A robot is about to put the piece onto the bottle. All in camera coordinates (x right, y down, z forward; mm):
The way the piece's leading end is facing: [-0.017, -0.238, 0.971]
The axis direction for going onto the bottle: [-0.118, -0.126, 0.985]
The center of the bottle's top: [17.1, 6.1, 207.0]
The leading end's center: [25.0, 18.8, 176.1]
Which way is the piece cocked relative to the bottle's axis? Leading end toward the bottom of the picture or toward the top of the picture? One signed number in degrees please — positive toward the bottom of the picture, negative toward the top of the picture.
-6
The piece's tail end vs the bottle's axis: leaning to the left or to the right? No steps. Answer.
Left
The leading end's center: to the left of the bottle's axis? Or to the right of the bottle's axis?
Right
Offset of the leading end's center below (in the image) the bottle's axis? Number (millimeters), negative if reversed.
8.7
